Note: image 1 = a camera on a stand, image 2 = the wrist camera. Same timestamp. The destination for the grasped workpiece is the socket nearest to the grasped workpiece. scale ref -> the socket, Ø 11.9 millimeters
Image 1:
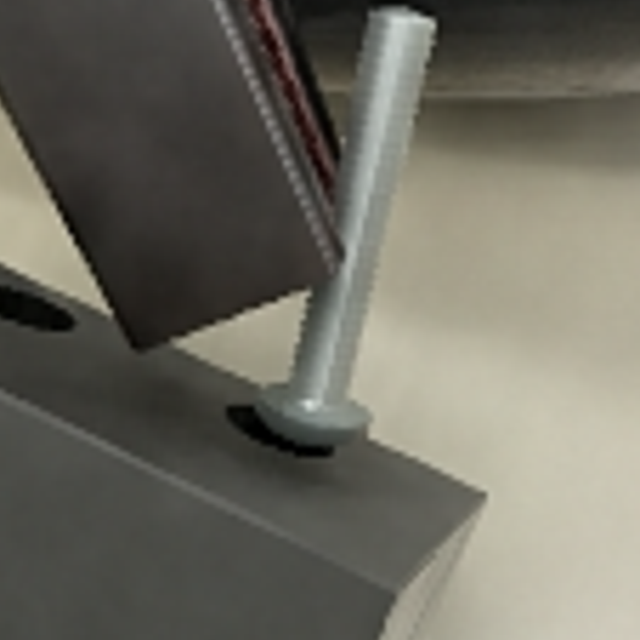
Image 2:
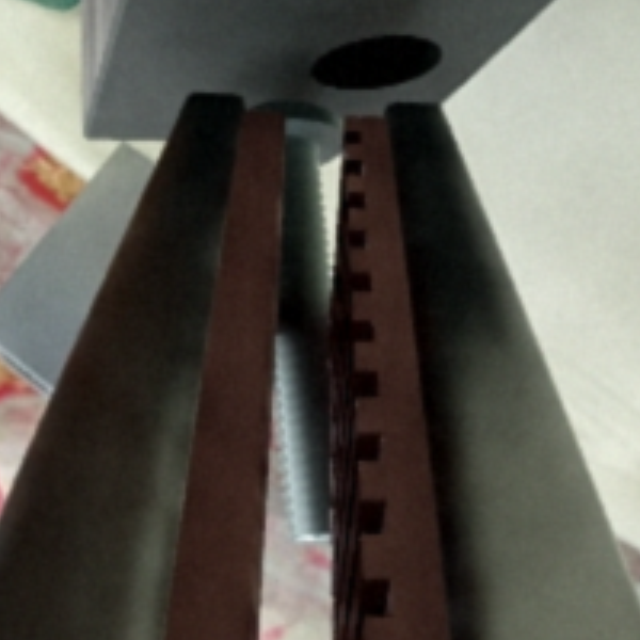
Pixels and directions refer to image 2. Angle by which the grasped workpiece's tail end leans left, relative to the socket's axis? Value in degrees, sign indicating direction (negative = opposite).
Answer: 0
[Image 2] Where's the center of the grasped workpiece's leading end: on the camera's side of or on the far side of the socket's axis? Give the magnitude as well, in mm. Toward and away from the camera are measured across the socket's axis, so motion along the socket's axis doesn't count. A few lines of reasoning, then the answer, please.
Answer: Image 2: leading end at (281, 115), socket at (377, 64)
Image 1: leading end at (307, 438), socket at (279, 430)
Let g be the gap along the axis, d the offset away from image 2's camera, and s the offset to the right in image 2
s ≈ -9.2 mm
In image 2 it looks 3.3 mm out along the axis: 0.92 g + 0.38 d + 0.02 s = 3.3
In image 1 it looks 2.7 mm across the axis (right is positive): 0.99 d - 0.11 s = 2.7
Solving: g = 3.1 mm, d = 1.7 mm
Final answer: 1.7 mm to the far side
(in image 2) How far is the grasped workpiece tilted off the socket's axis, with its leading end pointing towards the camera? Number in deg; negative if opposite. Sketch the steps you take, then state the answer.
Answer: If it were straight, the grasped workpiece would be seen about 70° from end-on
It's seen about 62° from end-on
Its tail end leans 70 - 62 = 8° towards the camera, so its leading end points away from the camera
Final answer: -8
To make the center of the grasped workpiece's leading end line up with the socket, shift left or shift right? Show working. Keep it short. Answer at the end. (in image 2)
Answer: Leading end at (281, 115), socket at (377, 64)
Gap along the axis ≈ 3.0 mm
Pushed straight in, it lands at (278, 84)
Its miss has a component of 100.9 px left
Scale that way ≈ 11.01 px/mm
Offset = 100.9 / 11.01 = 9.2 mm
Final answer: Right
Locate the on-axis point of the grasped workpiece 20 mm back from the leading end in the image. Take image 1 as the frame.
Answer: (355, 226)
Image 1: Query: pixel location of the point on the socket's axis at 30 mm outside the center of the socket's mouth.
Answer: (386, 135)
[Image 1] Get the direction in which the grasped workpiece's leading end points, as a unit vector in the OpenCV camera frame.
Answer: [-0.21, 0.86, 0.46]
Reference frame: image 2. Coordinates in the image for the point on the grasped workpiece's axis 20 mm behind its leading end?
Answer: (302, 328)
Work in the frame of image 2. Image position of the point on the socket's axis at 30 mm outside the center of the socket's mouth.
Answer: (426, 399)
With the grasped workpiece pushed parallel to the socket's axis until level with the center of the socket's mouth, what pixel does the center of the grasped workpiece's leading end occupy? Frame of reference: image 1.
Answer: (296, 466)
